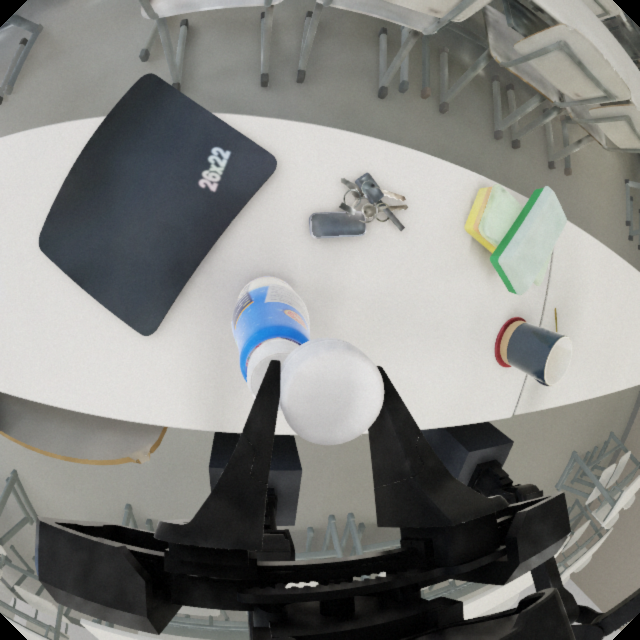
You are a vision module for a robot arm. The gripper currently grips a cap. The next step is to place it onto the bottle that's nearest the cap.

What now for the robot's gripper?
Tilt the cap's back end 6° away from the camera, pivoting on its leading end. Shift the cap 18.3 mm left and 2.5 mm away from the camera. Then guide it straight on.
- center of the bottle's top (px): (281, 382)
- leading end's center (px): (324, 383)
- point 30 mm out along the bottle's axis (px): (288, 413)
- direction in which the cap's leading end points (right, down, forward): [-0.20, -0.12, 0.97]
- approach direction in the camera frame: [-0.20, -0.23, 0.95]
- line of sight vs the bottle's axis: 26°
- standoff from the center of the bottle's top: 20.0 mm
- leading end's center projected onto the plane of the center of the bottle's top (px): (315, 366)
